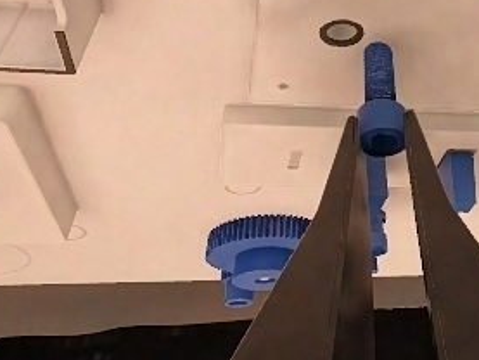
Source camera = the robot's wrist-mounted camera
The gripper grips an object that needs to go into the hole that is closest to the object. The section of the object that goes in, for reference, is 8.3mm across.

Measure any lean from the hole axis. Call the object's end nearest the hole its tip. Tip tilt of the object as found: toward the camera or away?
As found, the tip is tilted 6° away from the camera.
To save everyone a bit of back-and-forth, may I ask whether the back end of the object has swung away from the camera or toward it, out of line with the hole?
Toward
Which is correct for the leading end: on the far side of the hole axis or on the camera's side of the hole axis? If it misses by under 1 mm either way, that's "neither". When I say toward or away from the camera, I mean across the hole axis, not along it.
Far side
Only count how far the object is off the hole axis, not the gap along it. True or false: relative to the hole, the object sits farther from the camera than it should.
True
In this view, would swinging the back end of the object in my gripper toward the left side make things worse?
Yes
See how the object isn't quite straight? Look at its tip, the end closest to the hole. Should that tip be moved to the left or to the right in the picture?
Left
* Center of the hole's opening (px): (341, 33)
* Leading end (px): (378, 51)
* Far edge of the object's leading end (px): (378, 61)
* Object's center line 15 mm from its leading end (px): (380, 96)
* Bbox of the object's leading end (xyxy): [363, 41, 392, 61]
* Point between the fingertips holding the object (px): (386, 131)
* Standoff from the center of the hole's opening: 3.0 mm
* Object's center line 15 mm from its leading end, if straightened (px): (383, 99)
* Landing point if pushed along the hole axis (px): (377, 43)
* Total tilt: 7°
